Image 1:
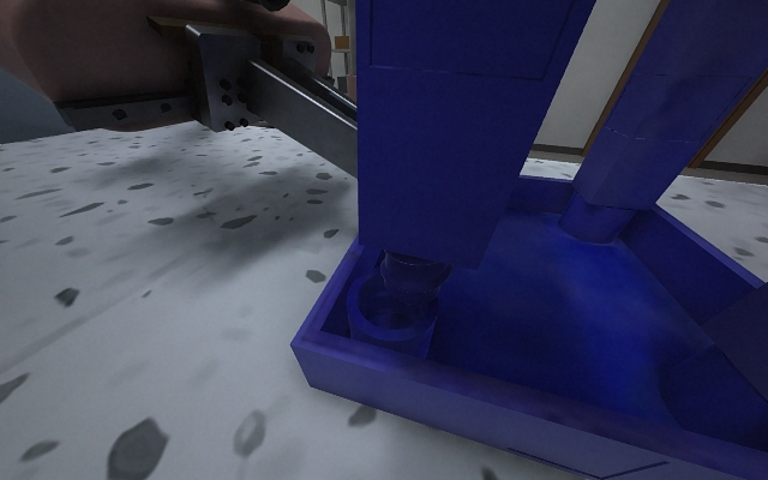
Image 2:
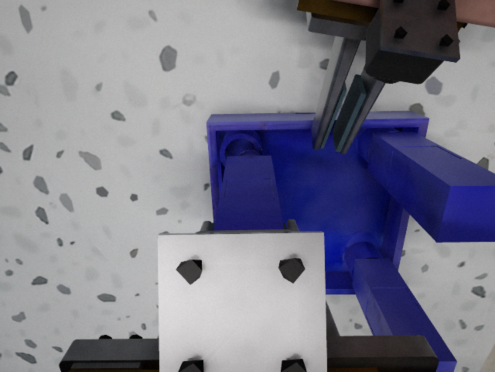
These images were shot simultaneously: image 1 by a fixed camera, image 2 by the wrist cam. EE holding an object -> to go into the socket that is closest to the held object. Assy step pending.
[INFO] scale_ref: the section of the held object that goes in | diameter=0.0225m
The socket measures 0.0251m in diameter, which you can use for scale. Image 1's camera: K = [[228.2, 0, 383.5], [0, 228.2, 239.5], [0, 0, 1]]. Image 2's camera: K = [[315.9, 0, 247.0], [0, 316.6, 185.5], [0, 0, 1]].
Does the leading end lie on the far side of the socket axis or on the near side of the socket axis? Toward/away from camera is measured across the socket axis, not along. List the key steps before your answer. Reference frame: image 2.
Image 2: leading end at (249, 162), socket at (240, 154)
Image 1: leading end at (411, 282), socket at (392, 297)
Let g be the gap along the axis, d the offset away from image 2's camera, and s the offset to the right in image 2
s ≈ 7.1 mm
In image 2 it looks 5.2 mm out along the axis: 0.3 g + 0.95 d - 0.05 s = 5.2
In image 1 it looks 5.8 mm out along the axis: 0.62 g - 0.22 d + 0.75 s = 5.8
Solving: g = 2.6 mm, d = 5.0 mm
Answer: Far side

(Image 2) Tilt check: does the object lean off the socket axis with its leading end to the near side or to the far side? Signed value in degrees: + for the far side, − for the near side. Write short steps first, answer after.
Leading end at (249, 162)
50 mm back along its center line: (249, 192)
If it were straight, that would be at (249, 188)
The difference has a component of 3.6 px to the far side
At about 1.47 px/mm, that's 3.6 / 1.47 = 2.4 mm
Its rear end leans asin(2.4 / 50) = 3° that way, so its leading end points to the near side
Answer: -3
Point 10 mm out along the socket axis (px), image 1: (393, 278)
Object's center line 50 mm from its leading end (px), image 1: (440, 137)
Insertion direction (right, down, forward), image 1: [-0.01, 0.79, 0.61]
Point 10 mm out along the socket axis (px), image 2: (240, 158)
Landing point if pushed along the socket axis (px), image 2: (249, 161)
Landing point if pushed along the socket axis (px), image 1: (411, 286)
